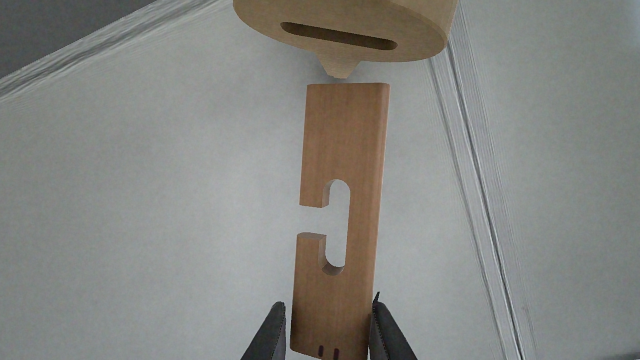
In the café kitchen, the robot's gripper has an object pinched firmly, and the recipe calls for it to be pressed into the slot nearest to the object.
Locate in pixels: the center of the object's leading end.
(347, 87)

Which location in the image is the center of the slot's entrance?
(338, 37)

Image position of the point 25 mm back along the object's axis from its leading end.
(341, 162)

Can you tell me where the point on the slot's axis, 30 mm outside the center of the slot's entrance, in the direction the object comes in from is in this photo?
(318, 150)

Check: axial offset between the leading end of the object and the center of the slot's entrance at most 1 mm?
No

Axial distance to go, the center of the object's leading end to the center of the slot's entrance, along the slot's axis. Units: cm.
0.99 cm

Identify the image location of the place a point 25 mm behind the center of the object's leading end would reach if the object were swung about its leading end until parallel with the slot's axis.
(333, 160)

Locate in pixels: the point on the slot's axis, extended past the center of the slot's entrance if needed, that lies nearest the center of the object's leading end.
(331, 77)

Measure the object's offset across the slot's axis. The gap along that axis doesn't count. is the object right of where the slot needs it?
yes

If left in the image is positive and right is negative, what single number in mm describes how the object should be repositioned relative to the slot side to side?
+5.1 mm

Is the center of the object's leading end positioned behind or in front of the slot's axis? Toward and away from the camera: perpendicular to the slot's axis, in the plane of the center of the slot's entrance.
Behind

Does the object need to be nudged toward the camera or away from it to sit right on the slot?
Toward it

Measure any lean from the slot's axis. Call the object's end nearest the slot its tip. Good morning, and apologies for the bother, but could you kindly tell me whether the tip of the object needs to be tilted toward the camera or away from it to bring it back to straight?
Toward

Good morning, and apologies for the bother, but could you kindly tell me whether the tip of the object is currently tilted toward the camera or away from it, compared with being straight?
Away

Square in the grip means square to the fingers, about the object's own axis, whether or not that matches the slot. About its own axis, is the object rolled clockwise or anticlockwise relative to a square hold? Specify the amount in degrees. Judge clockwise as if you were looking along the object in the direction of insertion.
Anticlockwise, 16°

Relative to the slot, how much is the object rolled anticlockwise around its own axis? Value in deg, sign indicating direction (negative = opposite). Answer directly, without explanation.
16

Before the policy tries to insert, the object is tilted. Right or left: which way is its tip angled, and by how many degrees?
Left, 6 degrees

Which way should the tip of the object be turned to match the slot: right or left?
Right
